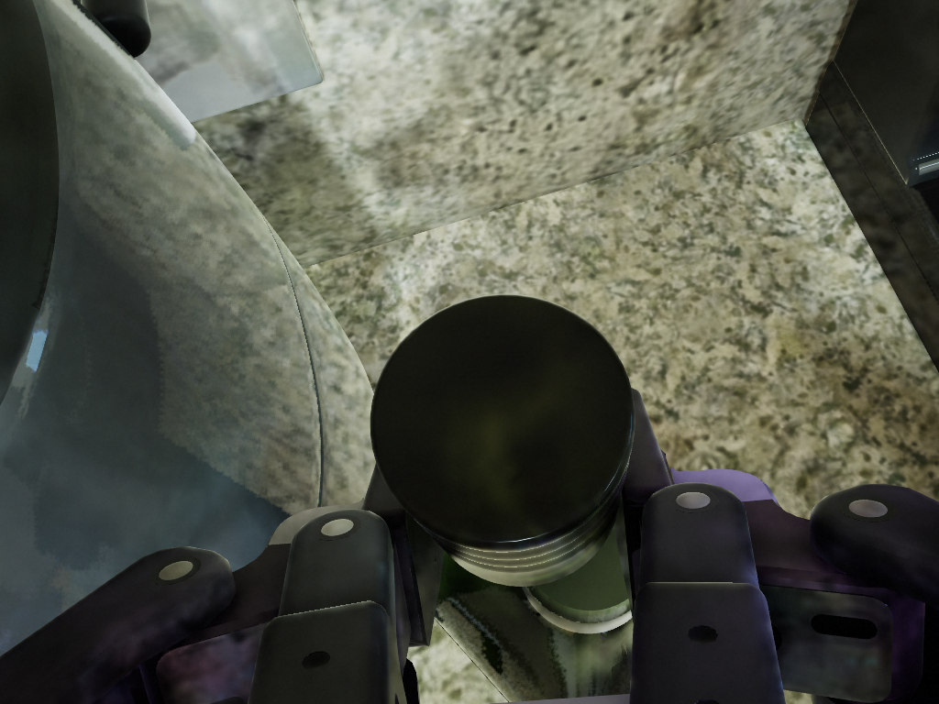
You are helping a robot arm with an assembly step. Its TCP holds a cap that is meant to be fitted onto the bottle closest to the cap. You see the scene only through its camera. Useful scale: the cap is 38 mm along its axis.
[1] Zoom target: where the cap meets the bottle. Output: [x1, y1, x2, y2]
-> [330, 294, 740, 704]
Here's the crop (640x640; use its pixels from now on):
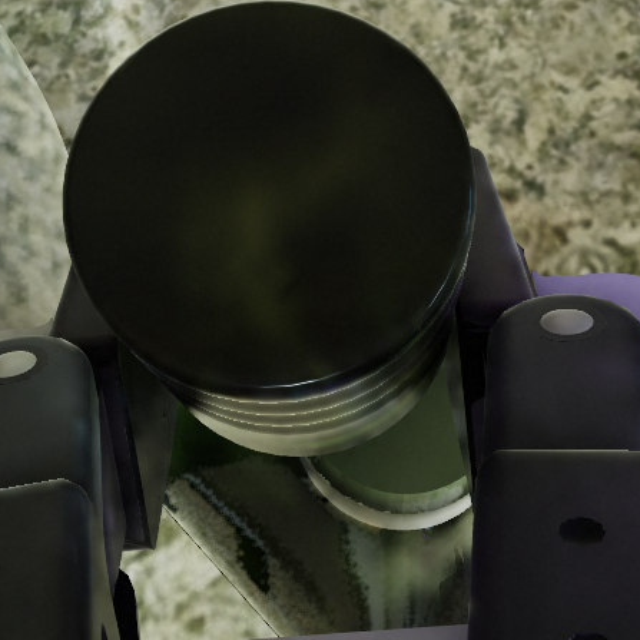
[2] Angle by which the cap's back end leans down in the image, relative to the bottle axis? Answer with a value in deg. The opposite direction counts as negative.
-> 1
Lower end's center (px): [297, 297]
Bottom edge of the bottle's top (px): [407, 495]
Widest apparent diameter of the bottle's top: 213 px
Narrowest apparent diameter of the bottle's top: 204 px
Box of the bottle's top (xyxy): [297, 285, 506, 494]
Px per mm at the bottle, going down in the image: 7.7
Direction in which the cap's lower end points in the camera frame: [0.12, 0.36, 0.93]
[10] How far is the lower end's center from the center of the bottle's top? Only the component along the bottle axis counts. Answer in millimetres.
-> Unclear when looking along the axis: about 45 to 64 mm. A side view would help.
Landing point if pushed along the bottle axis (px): [318, 388]
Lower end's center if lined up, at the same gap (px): [409, 295]
